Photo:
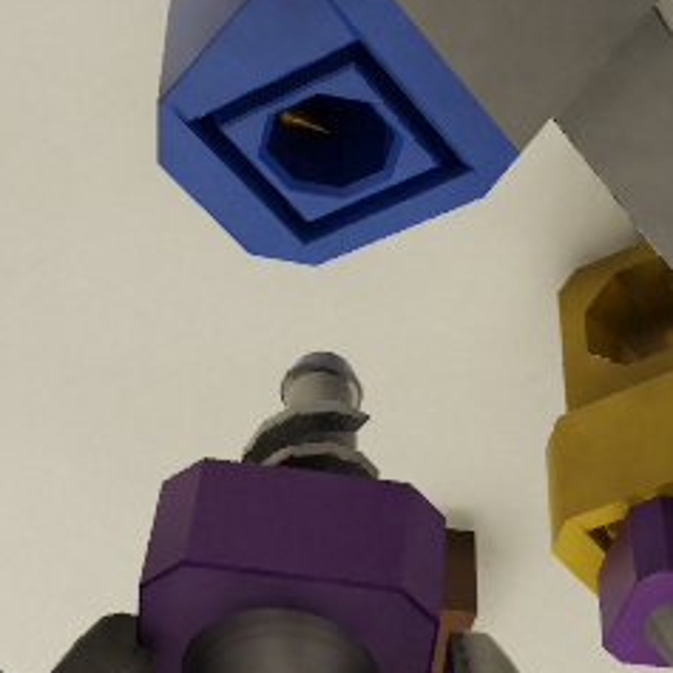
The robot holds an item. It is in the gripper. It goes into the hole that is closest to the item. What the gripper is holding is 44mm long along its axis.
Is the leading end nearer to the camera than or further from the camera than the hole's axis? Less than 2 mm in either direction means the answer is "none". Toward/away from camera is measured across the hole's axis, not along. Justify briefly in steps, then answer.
Leading end at (324, 372), hole at (330, 147)
Gap along the axis ≈ 30.8 mm
Pushed straight in, it lands at (332, 124)
Its miss has a component of 23.0 px nearer to the camera
Scale that way ≈ 7.51 px/mm
Offset = 23.0 / 7.51 = 3.1 mm
=> Nearer
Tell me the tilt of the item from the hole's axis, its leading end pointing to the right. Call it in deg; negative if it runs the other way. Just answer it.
4
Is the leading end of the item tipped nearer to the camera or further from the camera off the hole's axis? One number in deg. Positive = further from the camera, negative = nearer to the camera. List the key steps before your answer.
If it were straight, the item would be seen about 51° from end-on
It's seen about 40° from end-on
Its back end leans 51 - 40 = 11° nearer to the camera, so its leading end points further from the camera
=> 11
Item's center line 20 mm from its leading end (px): (300, 538)
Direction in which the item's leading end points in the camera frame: [0.08, -0.61, 0.79]
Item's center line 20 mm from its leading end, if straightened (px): (317, 570)
